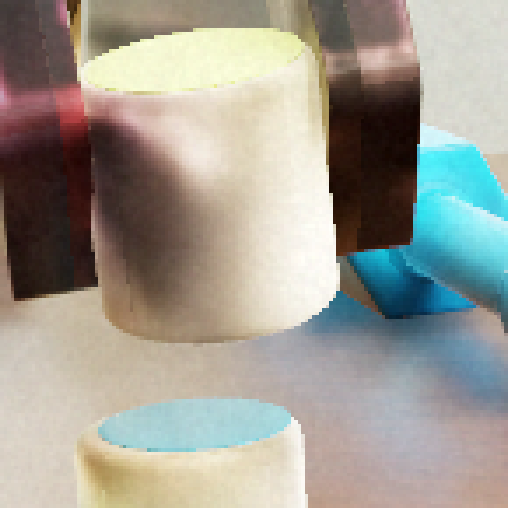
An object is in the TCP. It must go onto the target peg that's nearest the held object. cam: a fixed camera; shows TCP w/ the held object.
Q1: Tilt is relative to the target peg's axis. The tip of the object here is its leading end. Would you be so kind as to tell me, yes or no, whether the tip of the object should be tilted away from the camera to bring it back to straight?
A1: No
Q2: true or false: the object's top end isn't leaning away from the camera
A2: true
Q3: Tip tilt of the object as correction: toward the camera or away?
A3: As correction, the tip should be tilted 8.7° toward the camera.
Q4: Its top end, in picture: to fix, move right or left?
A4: right
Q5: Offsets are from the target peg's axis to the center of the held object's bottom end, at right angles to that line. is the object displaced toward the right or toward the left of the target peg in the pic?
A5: toward the right
